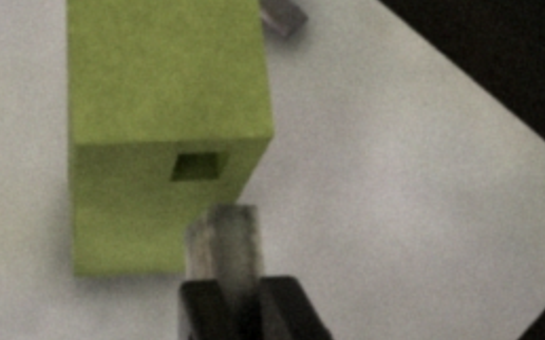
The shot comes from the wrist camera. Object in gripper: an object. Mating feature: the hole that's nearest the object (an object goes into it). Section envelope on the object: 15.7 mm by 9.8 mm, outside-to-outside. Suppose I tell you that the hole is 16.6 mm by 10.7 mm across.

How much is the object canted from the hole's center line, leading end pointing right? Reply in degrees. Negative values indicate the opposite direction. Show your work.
Leading end at (219, 216)
10 mm back along its center line: (223, 262)
If it were straight, that would be at (223, 263)
The difference has a component of 0.2 px left
At about 4.97 px/mm, that's 0.2 / 4.97 = 0.0 mm
Its back end leans asin(0.0 / 10) = 0° that way
Answer: 0
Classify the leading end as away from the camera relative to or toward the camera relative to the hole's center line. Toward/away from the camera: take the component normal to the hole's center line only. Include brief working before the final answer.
Leading end at (219, 216), hole at (199, 167)
Gap along the axis ≈ 10.0 mm
Pushed straight in, it lands at (214, 170)
Its miss has a component of 5.2 px away from the camera
Scale that way ≈ 1.63 px/mm
Offset = 5.2 / 1.63 = 3.2 mm
Answer: Away
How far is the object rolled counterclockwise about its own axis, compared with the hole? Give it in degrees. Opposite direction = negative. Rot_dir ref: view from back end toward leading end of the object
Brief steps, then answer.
Across its leading end, its midline runs from (197, 214) to (240, 218)
Matched to the hole, that would run from (195, 217) to (242, 215)
So it's rolled about 15° clockwise
Answer: -15
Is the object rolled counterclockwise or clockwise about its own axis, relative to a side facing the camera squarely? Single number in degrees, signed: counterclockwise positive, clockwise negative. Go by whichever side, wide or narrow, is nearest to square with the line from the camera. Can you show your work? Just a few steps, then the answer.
Across its leading end, its midline runs from (197, 214) to (240, 218)
Square to the camera, that would run from (195, 218) to (243, 214)
So it's rolled about 26° clockwise
Answer: -26
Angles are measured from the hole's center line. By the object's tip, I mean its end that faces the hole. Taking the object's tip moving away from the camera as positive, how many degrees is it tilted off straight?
5°
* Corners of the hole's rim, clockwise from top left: (178, 153), (232, 151), (218, 179), (169, 181)
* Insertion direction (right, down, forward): [-0.07, -0.96, 0.27]
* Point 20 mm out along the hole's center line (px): (208, 261)
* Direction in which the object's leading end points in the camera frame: [-0.05, -0.93, 0.35]
